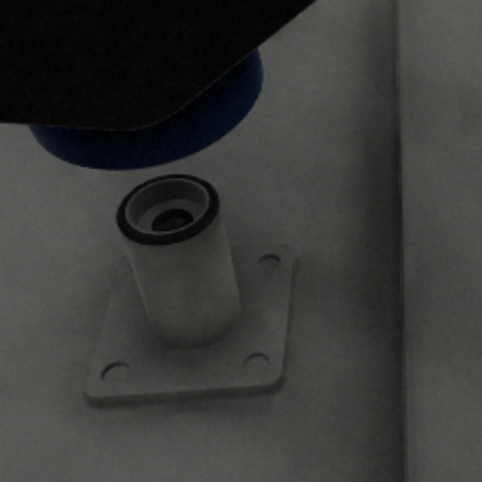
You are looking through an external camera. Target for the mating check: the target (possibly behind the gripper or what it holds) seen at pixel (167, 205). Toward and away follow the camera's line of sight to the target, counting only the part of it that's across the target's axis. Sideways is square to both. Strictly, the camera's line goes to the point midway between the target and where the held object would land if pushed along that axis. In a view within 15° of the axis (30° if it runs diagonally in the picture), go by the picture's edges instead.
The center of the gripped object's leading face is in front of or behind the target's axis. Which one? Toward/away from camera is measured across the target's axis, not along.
In front
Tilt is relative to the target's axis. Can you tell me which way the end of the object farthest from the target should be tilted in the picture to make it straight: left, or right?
Right
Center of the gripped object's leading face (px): (151, 93)
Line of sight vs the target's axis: 46°
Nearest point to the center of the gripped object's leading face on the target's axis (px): (115, 10)
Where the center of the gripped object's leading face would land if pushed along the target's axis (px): (202, 291)
